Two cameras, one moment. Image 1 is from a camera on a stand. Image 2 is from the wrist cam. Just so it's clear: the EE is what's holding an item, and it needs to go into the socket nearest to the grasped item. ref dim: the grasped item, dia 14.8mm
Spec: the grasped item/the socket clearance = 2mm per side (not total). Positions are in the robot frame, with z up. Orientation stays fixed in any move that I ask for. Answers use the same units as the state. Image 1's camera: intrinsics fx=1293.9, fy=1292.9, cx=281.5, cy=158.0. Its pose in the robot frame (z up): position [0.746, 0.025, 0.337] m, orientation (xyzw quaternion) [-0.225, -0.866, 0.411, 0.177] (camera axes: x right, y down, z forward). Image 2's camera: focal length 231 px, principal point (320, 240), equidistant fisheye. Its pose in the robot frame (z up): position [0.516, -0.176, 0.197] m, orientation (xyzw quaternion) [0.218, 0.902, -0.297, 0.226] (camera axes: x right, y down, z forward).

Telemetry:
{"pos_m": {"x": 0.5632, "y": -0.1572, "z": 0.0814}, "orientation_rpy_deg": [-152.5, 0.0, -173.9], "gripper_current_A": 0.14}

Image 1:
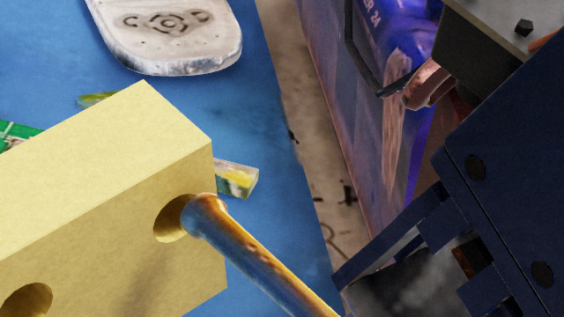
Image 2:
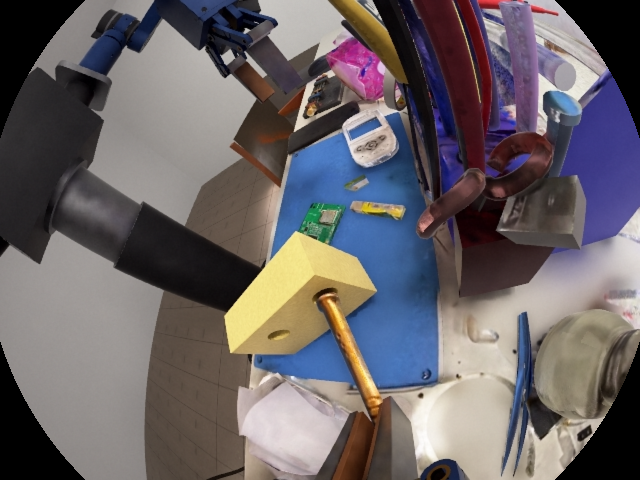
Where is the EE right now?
{"x": 0.5632, "y": -0.1572, "z": 0.0814}

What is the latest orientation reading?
[-152.5, 0.0, -173.9]
